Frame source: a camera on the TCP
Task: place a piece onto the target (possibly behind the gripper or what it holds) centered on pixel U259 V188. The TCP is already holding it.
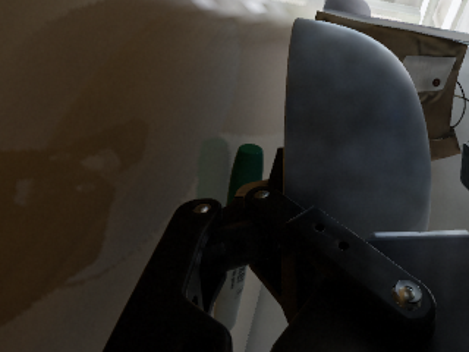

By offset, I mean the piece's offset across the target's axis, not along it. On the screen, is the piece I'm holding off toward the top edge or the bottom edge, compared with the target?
top

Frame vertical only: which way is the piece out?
Toward the top

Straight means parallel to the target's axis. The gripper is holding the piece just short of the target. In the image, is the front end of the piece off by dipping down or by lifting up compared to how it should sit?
down

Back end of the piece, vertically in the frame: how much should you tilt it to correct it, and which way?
11°, down

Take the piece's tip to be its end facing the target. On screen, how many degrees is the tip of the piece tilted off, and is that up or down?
11°, down
